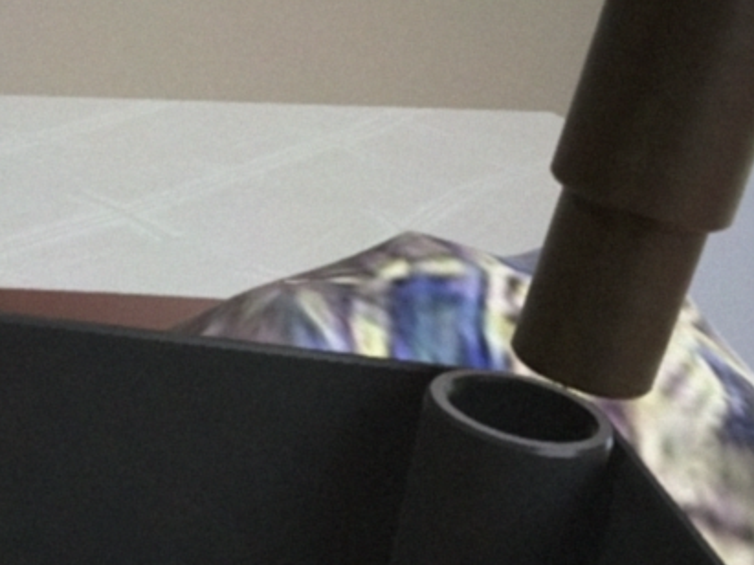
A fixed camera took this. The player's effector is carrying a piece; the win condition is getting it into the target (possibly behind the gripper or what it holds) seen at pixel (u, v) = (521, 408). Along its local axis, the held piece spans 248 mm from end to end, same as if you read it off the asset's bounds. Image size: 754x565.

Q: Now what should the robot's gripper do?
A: Tilt the piece's upper end 4° to the left, pivoting on its bottom. Shift the piece 4.2 mm to the left and 1.3 mm toward the viewer. Then push it straight in.

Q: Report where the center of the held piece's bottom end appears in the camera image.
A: [578, 370]

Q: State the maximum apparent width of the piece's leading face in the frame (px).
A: 149 px

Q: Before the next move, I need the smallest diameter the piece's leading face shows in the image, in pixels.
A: 44 px

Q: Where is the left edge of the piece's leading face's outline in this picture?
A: [507, 346]

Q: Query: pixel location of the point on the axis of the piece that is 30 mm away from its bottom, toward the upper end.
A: [687, 60]

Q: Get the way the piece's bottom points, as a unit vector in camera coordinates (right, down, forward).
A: [-0.24, 0.92, 0.32]

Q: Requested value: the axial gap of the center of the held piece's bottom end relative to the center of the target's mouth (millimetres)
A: 4.7 mm

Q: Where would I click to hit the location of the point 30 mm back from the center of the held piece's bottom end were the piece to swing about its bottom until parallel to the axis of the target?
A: [665, 55]

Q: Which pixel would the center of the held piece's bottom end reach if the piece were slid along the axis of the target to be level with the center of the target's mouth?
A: [566, 415]

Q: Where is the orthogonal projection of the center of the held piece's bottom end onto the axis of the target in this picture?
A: [533, 362]
